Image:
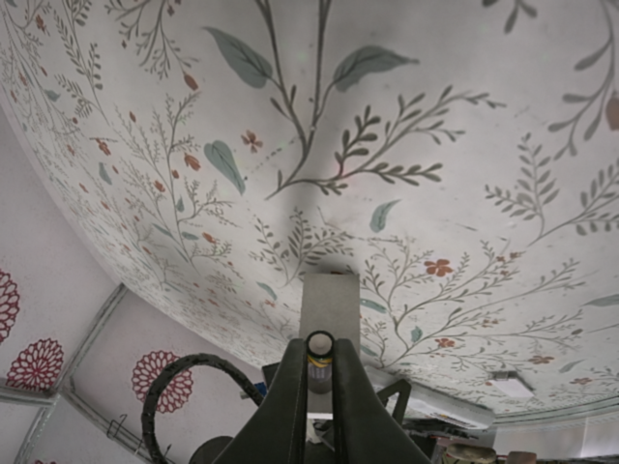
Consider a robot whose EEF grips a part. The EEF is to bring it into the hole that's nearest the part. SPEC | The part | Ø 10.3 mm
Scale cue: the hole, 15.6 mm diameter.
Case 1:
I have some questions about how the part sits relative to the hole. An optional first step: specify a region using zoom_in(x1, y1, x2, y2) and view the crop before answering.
zoom_in(270, 320, 370, 420)
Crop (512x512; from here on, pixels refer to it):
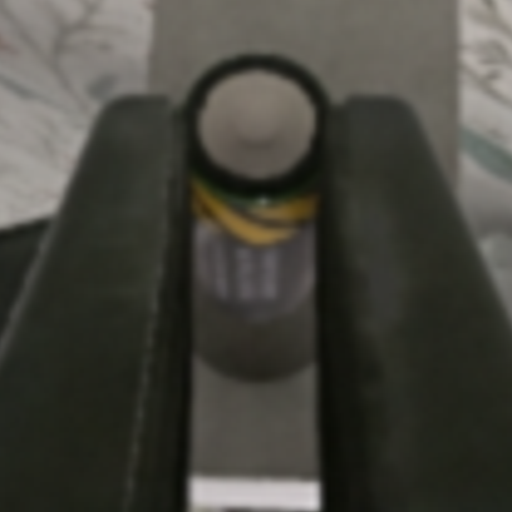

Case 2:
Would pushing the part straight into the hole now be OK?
Yes. It's lined up and straight, so push it straight in.
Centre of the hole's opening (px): [258, 302]
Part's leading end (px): [257, 267]
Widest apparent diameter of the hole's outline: 166 px
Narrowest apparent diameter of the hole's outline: 158 px
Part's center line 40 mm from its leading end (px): [257, 138]
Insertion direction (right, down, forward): [0.03, 0.61, 0.79]
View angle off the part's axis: 12 degrees

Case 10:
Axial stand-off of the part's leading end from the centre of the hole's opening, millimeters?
Can't tell exactly when looking along the axis: roughly 6 to 23 mm. A look from the side would settle it.
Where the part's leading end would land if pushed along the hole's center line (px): [257, 286]
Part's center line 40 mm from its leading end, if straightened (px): [257, 143]
